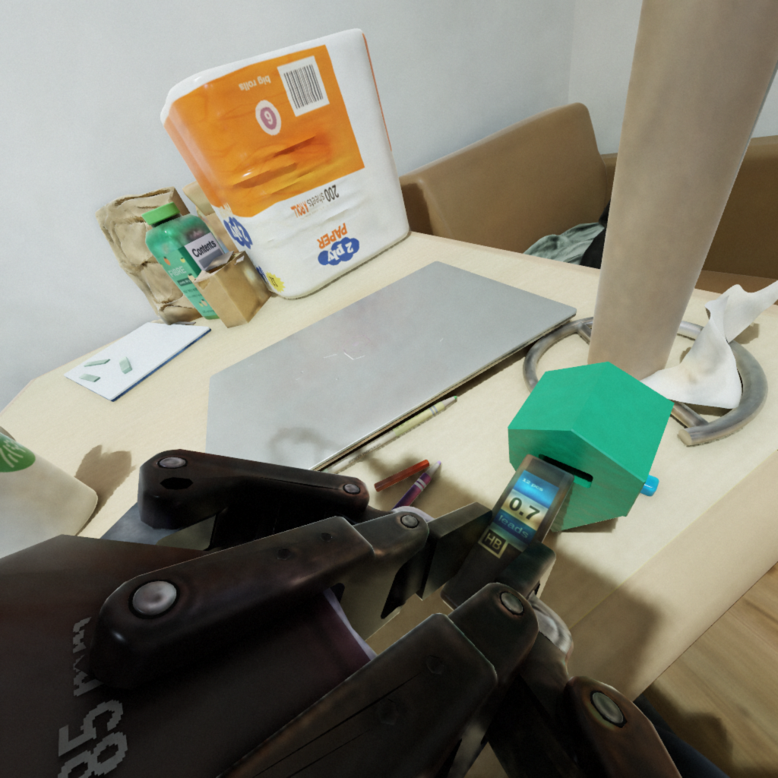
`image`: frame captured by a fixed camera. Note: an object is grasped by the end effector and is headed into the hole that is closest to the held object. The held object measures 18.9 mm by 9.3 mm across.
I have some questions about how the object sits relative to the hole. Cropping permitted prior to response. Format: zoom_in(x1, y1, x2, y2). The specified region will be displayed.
zoom_in(420, 430, 650, 660)
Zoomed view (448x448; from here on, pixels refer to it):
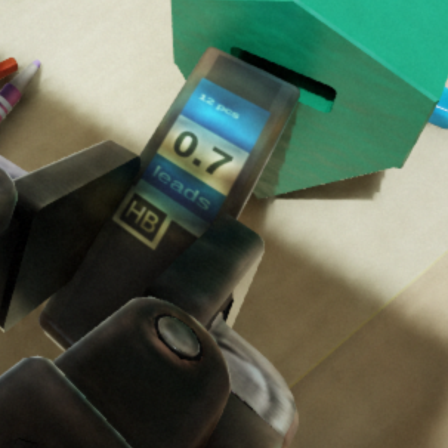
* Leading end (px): [251, 74]
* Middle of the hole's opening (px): [279, 79]
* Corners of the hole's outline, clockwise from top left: [230, 44], [338, 89], [329, 115], [229, 70]
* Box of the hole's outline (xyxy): [229, 44, 338, 115]
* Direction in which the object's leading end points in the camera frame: [0.65, -0.65, 0.40]
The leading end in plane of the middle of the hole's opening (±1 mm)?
Yes
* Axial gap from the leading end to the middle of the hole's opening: 0.8 mm
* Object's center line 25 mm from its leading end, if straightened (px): [198, 170]
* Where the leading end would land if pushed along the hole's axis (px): [253, 71]
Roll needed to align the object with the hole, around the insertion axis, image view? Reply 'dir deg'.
ccw 4
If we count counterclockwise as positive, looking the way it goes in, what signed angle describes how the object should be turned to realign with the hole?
4°
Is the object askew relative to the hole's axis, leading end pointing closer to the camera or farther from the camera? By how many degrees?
1° closer
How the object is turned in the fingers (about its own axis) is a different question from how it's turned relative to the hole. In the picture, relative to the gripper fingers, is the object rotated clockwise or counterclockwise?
It's rotated clockwise.
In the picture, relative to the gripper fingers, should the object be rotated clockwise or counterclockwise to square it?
It should be rotated counterclockwise.
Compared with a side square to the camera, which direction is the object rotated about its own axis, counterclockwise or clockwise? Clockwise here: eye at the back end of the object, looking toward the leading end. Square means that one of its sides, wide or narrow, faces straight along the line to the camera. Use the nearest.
Counterclockwise
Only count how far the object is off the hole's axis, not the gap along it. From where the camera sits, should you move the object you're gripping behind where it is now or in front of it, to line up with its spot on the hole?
In front
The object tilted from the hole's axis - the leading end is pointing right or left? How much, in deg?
1° right
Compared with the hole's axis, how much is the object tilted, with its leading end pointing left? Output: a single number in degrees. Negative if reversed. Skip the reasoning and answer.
-1
